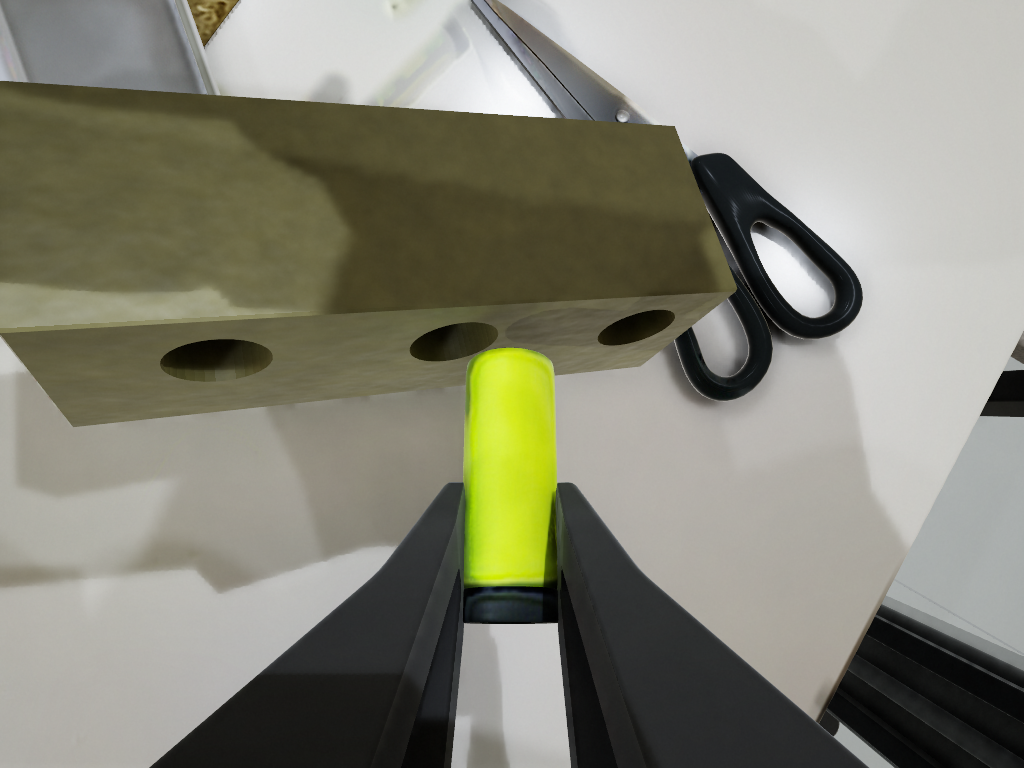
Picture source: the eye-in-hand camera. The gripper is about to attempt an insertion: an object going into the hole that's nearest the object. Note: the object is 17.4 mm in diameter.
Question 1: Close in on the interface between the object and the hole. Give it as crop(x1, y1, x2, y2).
crop(250, 248, 770, 768)
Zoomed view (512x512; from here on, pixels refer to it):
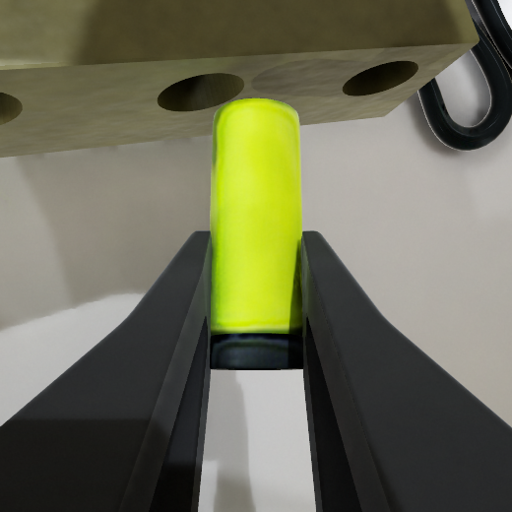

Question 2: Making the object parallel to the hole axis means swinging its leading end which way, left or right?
Left

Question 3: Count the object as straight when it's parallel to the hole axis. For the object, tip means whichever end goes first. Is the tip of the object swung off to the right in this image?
Yes.

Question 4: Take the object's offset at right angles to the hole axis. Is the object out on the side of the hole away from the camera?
No

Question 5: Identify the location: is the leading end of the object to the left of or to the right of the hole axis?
Right

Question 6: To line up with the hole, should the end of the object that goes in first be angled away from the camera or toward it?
toward

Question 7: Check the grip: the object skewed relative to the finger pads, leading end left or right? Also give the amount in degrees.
0 degrees

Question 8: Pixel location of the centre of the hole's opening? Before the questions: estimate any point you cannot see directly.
[201, 93]

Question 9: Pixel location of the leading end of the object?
[256, 113]

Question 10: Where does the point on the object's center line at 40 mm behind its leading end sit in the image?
[256, 320]

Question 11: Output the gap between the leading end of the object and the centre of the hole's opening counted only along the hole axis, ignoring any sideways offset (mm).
8.6 mm

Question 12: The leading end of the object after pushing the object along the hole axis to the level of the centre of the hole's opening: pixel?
[246, 74]
